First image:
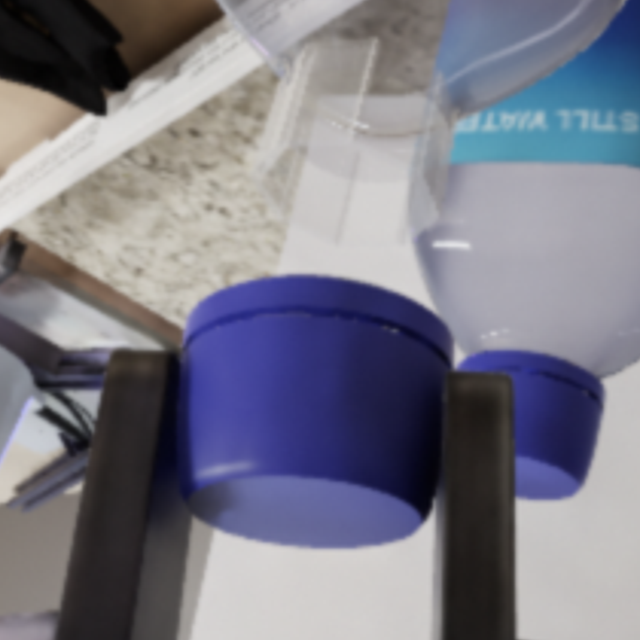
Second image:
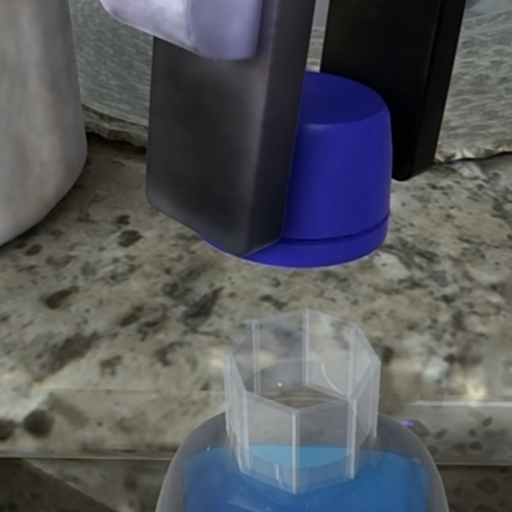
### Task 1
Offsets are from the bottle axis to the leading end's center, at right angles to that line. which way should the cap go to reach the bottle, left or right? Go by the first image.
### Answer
left

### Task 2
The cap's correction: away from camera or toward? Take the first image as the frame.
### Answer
Away from the camera.

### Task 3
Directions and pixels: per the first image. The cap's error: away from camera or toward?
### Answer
Toward the camera.

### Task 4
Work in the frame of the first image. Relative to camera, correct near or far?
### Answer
Far

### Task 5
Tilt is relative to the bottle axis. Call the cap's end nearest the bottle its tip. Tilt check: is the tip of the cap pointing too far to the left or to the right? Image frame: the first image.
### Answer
left

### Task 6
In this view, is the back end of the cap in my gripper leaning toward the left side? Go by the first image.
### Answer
No

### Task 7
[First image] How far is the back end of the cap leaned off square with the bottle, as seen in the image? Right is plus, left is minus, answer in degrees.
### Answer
8°
